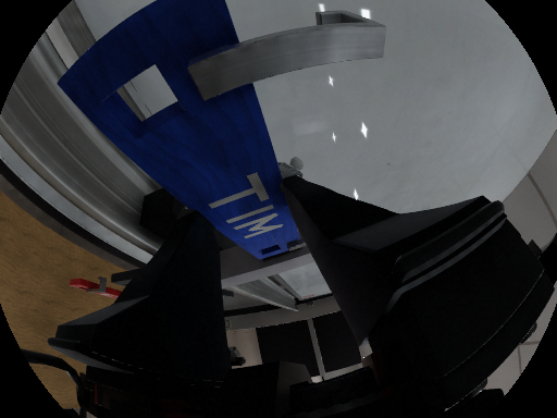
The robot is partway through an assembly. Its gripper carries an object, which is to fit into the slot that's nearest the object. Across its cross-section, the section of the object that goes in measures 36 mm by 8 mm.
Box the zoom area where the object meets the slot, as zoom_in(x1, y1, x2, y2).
zoom_in(150, 110, 350, 310)
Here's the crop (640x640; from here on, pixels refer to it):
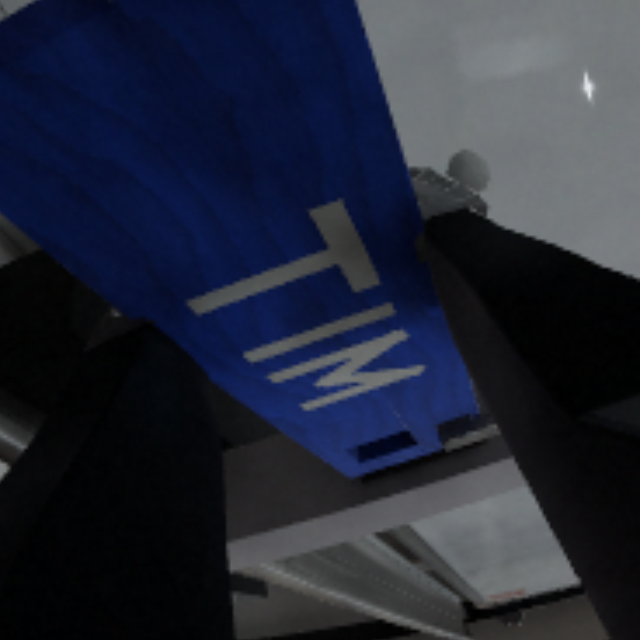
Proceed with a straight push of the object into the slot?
Not yet. Tilt the object's tail end 4 degrees up in the image, pivoting on its leading end. Shift the object 4 mm left and 5 mm up in the image. Then slide it straight in.
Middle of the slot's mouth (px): (413, 447)
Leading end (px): (412, 442)
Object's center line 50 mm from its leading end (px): (364, 379)
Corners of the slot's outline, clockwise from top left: (343, 449), (474, 407), (486, 443), (352, 486)
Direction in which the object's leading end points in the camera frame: [0.18, 0.41, 0.90]
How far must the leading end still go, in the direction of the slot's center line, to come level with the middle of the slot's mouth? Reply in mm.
Unclear at this size: about 15 to 35 mm. A closer look would settle it.
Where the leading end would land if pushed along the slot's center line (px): (426, 463)
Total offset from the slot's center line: 6 mm
